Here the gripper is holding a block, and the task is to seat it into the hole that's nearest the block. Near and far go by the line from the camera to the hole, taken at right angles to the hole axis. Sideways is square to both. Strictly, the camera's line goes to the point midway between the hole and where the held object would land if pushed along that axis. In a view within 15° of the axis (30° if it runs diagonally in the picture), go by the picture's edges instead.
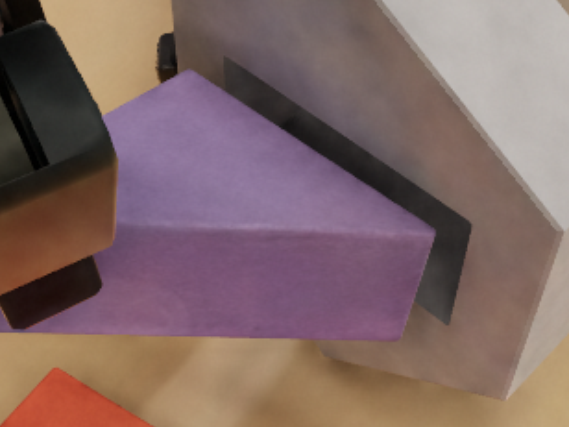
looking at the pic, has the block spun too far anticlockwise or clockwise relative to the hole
clockwise
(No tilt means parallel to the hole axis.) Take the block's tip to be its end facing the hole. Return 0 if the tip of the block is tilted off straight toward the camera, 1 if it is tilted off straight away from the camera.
1
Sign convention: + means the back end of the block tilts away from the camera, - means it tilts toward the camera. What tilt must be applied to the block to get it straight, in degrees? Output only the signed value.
+9
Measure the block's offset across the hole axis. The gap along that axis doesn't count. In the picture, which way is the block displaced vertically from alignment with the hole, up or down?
Up
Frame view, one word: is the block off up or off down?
up
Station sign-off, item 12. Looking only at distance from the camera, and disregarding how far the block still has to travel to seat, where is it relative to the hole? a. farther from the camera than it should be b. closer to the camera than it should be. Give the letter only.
a
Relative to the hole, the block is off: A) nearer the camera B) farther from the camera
B
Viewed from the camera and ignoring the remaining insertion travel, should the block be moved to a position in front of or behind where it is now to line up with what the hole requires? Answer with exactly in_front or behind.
in_front
